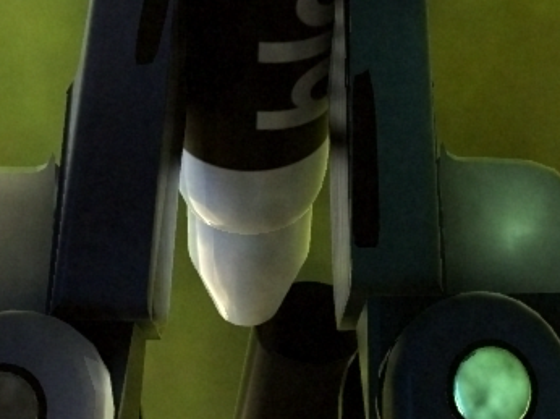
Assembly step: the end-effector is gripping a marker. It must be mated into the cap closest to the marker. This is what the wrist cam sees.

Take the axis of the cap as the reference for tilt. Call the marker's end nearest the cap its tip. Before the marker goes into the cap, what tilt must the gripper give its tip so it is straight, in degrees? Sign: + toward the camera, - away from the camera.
+8.0°
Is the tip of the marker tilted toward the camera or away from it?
away
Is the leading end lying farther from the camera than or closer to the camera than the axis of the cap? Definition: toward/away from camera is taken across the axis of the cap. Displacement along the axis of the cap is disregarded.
Closer
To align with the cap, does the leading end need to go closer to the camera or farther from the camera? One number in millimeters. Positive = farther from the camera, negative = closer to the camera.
2.8
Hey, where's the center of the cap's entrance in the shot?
(311, 321)
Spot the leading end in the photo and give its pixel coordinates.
(248, 299)
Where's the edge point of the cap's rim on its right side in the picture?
(367, 326)
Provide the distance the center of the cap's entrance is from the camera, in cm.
11.9 cm
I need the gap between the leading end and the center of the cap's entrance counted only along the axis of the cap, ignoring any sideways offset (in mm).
5.1 mm
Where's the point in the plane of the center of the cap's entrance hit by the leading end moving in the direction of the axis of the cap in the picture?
(245, 331)
